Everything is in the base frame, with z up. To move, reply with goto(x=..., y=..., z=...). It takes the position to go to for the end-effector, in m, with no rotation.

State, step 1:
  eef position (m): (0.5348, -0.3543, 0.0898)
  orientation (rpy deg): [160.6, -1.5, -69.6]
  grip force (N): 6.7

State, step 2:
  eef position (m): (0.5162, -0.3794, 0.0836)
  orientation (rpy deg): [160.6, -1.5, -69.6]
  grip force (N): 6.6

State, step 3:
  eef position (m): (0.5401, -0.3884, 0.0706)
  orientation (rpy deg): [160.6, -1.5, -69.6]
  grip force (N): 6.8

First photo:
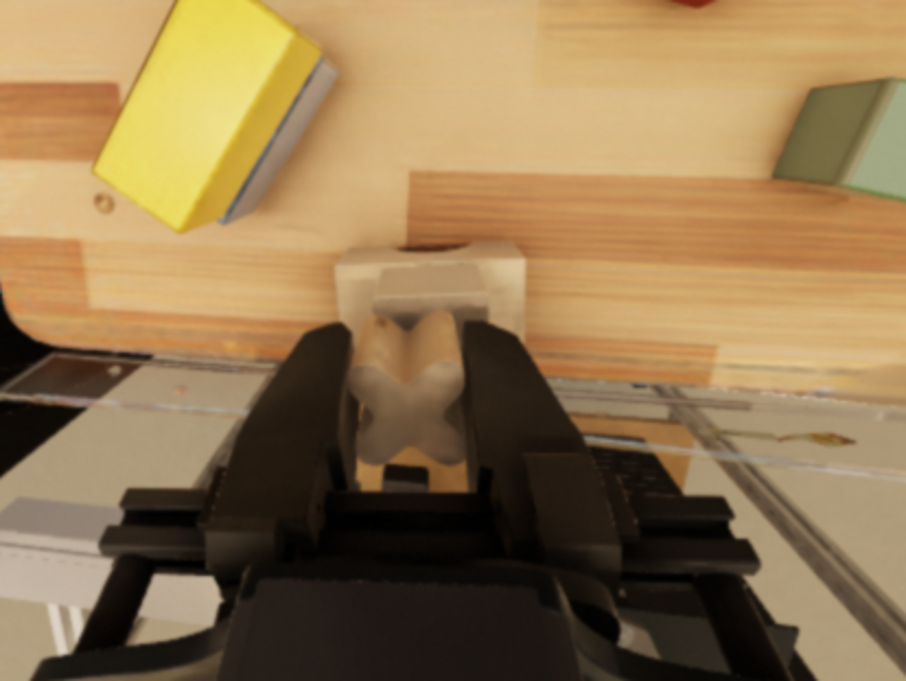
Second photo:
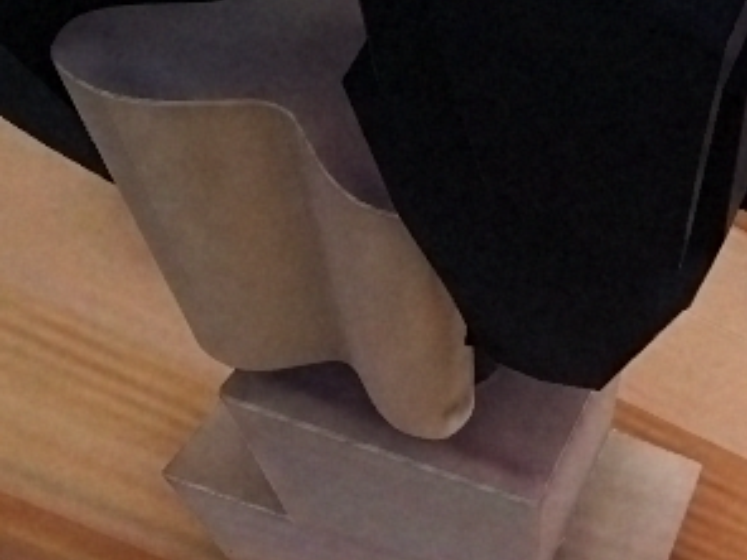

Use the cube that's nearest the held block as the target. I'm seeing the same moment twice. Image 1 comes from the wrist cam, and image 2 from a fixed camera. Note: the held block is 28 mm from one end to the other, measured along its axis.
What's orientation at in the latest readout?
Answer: [160.6, -1.5, -69.6]
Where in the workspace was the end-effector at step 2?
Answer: (0.5162, -0.3794, 0.0836)
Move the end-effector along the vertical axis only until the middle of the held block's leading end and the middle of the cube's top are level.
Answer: goto(x=0.5401, y=-0.3884, z=0.0681)
